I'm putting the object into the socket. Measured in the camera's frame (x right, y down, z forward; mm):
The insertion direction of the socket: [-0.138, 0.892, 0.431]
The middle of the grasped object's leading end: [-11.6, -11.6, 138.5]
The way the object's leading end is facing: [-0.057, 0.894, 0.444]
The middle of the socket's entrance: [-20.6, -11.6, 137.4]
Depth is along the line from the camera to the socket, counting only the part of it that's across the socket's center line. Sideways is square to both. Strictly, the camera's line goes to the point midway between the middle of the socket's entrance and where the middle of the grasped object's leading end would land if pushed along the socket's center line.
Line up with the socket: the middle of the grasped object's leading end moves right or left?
Left

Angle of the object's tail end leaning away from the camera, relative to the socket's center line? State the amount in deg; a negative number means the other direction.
-0.3

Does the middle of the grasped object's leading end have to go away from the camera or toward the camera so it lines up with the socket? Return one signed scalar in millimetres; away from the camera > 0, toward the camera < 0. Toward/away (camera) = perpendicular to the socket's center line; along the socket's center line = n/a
0

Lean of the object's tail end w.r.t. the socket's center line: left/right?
Left
